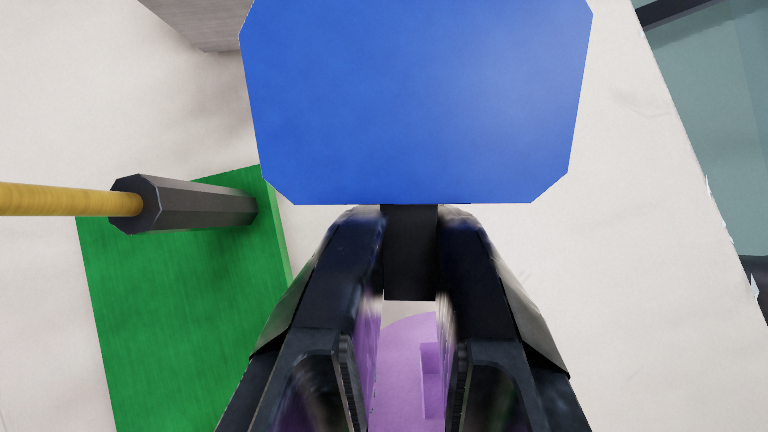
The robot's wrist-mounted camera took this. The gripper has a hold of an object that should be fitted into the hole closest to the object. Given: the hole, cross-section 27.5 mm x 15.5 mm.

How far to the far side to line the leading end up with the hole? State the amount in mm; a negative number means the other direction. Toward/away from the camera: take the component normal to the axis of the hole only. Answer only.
-1.1

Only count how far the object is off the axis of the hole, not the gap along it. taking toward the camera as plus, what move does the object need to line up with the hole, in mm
+1.1 mm

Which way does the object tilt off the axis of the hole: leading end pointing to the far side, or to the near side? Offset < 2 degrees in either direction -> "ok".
ok

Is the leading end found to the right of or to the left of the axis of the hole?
left

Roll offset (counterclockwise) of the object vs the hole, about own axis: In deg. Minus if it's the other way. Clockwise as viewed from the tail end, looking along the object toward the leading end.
-1

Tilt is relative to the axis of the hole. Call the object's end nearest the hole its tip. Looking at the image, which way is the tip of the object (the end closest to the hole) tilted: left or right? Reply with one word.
left

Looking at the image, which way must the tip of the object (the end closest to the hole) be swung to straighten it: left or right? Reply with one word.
right

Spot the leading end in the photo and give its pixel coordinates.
(410, 274)

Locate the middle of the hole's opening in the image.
(446, 374)

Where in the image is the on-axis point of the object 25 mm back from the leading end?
(409, 183)

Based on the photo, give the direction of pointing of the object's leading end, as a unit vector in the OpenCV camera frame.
[0.04, 0.94, 0.35]

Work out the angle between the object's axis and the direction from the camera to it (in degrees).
59

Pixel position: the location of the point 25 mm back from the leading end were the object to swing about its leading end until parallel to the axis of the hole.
(399, 184)

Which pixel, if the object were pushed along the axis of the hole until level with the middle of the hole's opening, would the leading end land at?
(421, 372)
